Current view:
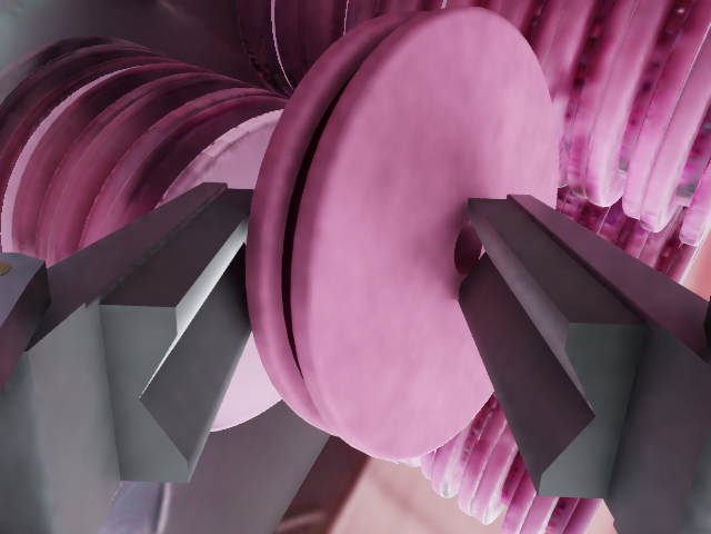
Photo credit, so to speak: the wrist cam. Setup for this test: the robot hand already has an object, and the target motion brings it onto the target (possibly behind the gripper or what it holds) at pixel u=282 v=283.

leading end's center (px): (404, 235)
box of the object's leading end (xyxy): [242, 13, 501, 431]
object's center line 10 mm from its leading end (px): (444, 243)
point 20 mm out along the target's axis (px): (342, 317)
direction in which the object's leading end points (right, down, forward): [-0.75, -0.20, 0.62]
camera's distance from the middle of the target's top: 14.7 cm
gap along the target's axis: 30.4 mm
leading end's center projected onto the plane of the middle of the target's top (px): (301, 188)
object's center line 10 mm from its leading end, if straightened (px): (444, 252)
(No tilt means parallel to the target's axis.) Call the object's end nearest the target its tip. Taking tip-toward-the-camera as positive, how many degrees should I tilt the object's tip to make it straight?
10 degrees
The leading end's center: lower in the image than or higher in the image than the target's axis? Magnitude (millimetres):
higher, 23.3 mm
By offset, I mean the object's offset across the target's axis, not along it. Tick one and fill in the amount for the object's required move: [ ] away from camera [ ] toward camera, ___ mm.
Away from camera, 11.0 mm
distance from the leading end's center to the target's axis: 25.7 mm
